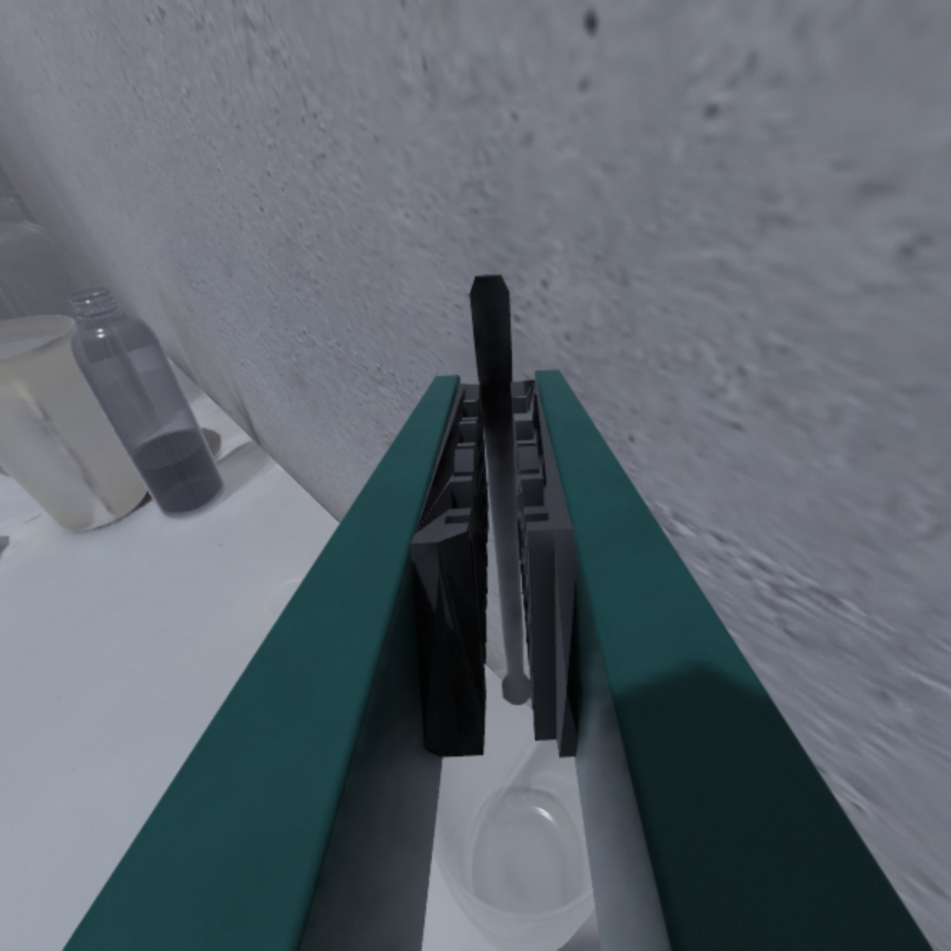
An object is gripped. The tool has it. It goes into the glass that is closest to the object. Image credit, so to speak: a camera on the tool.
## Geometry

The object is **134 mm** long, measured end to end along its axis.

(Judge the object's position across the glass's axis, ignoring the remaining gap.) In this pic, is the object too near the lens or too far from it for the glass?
Too far
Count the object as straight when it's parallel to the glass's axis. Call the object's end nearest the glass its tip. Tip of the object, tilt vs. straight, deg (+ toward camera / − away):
-2°
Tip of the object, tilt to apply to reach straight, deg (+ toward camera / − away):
2°
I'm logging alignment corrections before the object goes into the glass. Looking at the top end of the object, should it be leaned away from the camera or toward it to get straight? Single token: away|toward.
away
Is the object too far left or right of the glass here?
left
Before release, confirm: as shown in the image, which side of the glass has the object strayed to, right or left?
Left
